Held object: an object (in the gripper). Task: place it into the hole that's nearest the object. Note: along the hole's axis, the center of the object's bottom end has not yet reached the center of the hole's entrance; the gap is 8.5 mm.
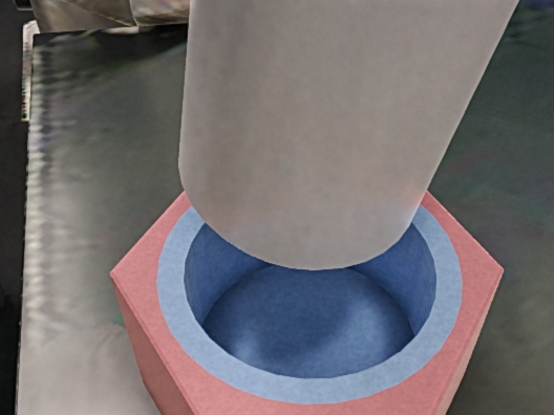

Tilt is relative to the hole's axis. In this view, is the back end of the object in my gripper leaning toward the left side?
No
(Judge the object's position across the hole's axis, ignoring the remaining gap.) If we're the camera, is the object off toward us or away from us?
away from us
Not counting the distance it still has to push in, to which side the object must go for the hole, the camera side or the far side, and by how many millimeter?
To the camera side, 19.1 mm.
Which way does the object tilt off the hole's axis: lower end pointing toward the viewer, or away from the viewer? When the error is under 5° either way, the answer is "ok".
ok
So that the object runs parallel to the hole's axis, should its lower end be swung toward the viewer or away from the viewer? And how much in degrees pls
3° toward
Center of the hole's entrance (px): x=311, y=269
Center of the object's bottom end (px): x=299, y=180
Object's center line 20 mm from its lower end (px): x=317, y=114
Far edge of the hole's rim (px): x=314, y=180
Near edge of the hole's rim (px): x=309, y=379
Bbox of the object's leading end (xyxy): [183, 99, 408, 273]
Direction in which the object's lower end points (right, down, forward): [-0.24, 0.54, 0.81]
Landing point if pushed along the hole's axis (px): x=298, y=206
